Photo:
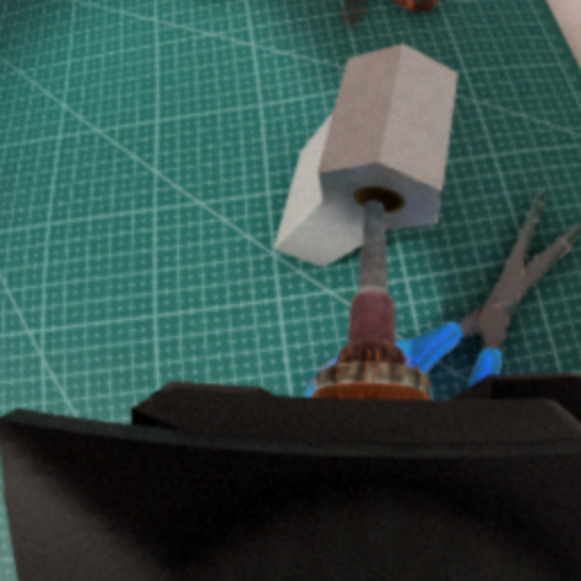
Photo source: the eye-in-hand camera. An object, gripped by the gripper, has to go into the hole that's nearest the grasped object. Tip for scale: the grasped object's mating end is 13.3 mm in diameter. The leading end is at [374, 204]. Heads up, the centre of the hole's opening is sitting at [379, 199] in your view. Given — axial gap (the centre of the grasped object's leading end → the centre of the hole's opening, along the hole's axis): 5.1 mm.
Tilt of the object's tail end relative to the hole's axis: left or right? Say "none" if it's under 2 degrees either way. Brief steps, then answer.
Leading end at [374, 204]
50 mm back along its center line: [371, 361]
If it were straight, that would be at [342, 358]
The difference has a component of 28.9 px right
At about 3.6 px/mm, that's 28.9 / 3.6 = 8.0 mm
Its tail end leans asin(8.0 / 50) = 9° that way, so its leading end points left
So: right

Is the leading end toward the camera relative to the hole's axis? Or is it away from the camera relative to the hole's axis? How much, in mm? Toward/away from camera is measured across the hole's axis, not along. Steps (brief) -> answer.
Leading end at [374, 204], hole at [379, 199]
Gap along the axis ≈ 5.1 mm
Pushed straight in, it lands at [376, 190]
Its miss has a component of 8.8 px toward the camera
Scale that way ≈ 1.56 px/mm
Offset = 8.8 / 1.56 = 5.6 mm
So: toward, 5.6 mm
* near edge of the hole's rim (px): [381, 188]
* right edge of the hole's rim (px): [400, 204]
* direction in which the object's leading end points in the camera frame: [0.02, -0.87, 0.50]
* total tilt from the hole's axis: 9 degrees
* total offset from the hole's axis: 5.8 mm
